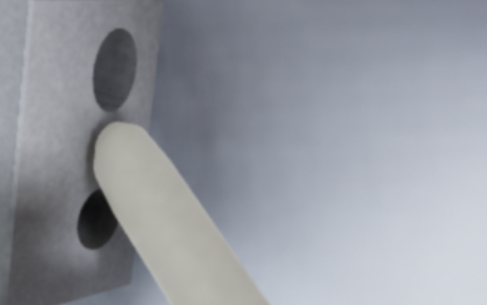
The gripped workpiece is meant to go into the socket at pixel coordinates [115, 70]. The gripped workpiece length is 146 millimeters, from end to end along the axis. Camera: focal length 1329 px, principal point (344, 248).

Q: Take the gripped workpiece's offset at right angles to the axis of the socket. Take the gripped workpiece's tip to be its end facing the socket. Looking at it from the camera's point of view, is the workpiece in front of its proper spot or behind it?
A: behind
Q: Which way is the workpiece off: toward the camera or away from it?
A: Away from the camera, 1.0 mm.
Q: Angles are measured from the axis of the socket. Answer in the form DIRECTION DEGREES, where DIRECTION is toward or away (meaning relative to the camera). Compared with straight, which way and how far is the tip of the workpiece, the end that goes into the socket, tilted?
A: away 21
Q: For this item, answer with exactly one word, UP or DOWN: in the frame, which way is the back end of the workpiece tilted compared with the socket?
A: DOWN
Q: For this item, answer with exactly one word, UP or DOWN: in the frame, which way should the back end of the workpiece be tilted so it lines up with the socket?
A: UP
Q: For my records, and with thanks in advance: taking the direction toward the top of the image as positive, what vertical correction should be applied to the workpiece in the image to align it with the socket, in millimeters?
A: +10.5 mm
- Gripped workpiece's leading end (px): (111, 141)
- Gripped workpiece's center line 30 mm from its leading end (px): (190, 259)
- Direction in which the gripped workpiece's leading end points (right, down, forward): [-0.47, -0.59, 0.65]
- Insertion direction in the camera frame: [-0.85, -0.27, 0.45]
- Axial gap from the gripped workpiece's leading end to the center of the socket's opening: 2.1 mm
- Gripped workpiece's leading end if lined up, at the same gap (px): (125, 73)
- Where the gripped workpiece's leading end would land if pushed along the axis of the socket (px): (101, 138)
